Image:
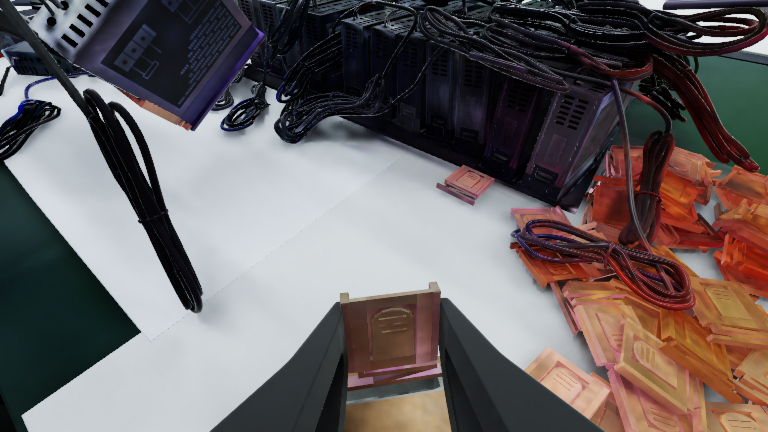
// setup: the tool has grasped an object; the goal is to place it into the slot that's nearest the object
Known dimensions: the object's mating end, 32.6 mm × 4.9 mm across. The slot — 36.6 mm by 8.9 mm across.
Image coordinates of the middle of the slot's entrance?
(384, 385)

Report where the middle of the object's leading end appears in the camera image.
(393, 379)

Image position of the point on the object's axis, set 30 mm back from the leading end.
(390, 308)

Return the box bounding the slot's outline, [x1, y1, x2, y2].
[329, 366, 441, 406]

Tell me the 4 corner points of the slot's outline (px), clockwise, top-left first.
(329, 382), (433, 366), (441, 388), (330, 406)

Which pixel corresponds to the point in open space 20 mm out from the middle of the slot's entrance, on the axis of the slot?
(382, 341)

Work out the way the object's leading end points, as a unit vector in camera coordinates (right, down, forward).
[0.03, 0.90, 0.44]

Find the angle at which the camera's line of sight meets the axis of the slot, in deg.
38°

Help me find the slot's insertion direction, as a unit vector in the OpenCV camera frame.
[0.04, 0.90, 0.44]

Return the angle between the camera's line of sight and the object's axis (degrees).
39°

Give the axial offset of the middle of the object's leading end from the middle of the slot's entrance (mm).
3.2 mm

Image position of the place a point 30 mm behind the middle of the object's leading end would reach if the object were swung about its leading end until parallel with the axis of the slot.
(390, 308)

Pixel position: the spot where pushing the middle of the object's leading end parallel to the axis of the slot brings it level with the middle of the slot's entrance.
(393, 385)

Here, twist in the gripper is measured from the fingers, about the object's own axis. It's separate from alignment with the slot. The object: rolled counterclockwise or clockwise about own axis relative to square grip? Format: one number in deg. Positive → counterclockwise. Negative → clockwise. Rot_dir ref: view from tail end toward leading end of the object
8

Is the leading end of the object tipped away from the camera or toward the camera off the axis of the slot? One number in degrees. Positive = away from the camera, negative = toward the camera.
0
